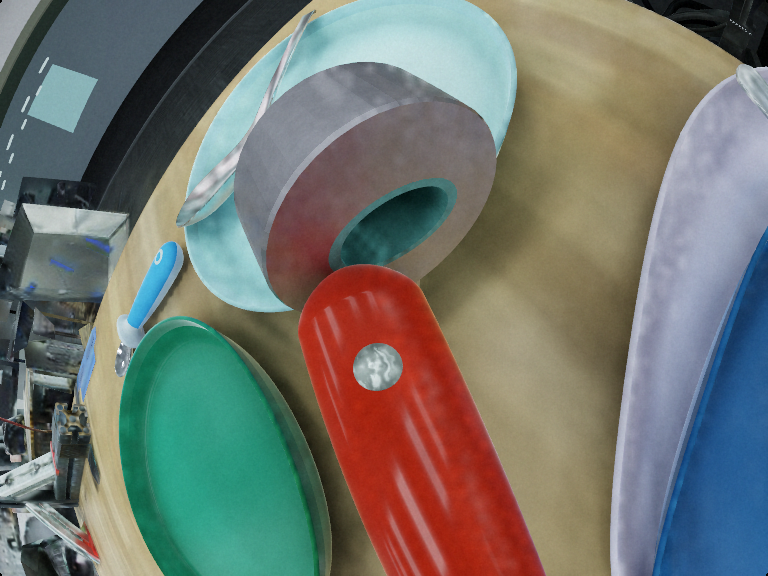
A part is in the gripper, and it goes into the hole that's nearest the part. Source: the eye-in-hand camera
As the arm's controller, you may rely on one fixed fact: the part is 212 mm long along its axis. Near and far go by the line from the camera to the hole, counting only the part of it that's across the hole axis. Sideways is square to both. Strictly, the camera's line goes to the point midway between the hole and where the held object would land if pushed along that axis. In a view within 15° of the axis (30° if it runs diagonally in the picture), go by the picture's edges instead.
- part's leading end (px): (343, 270)
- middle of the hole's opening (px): (397, 227)
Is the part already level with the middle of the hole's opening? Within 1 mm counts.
yes
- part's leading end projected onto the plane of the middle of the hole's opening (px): (342, 268)
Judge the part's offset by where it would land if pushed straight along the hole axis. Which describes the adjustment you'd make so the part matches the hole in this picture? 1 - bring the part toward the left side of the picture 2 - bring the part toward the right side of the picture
2
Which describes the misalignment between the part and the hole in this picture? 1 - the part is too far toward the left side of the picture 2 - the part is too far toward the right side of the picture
1
